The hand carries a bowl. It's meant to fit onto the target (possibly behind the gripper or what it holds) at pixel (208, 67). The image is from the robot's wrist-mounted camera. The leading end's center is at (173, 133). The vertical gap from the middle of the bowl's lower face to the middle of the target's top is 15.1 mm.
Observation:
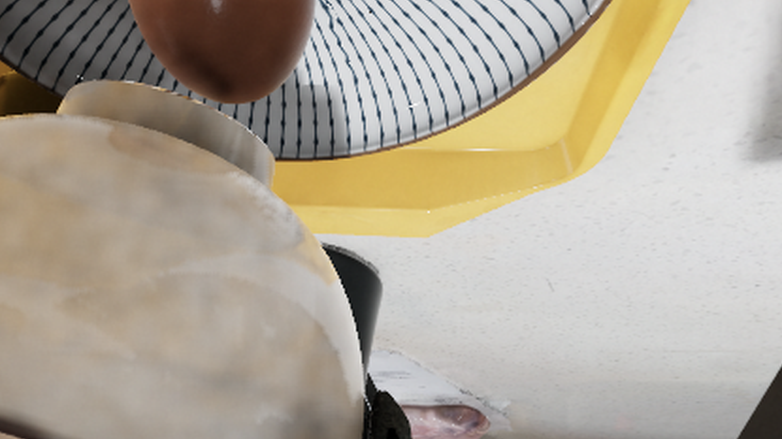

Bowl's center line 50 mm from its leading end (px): (112, 353)
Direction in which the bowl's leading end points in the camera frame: [0.24, -0.96, 0.11]
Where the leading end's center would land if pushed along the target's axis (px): (184, 75)
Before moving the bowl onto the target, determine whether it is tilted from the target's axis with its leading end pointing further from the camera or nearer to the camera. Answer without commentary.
Nearer
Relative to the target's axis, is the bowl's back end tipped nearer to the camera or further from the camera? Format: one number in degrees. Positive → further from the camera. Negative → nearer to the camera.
11.3
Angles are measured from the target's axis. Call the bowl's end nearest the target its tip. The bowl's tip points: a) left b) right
b
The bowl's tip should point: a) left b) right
a
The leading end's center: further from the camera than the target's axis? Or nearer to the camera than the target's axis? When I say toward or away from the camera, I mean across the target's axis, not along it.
Further
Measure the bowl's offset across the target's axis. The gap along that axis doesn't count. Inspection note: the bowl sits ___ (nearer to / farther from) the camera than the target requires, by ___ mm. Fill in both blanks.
Farther from, 4.7 mm
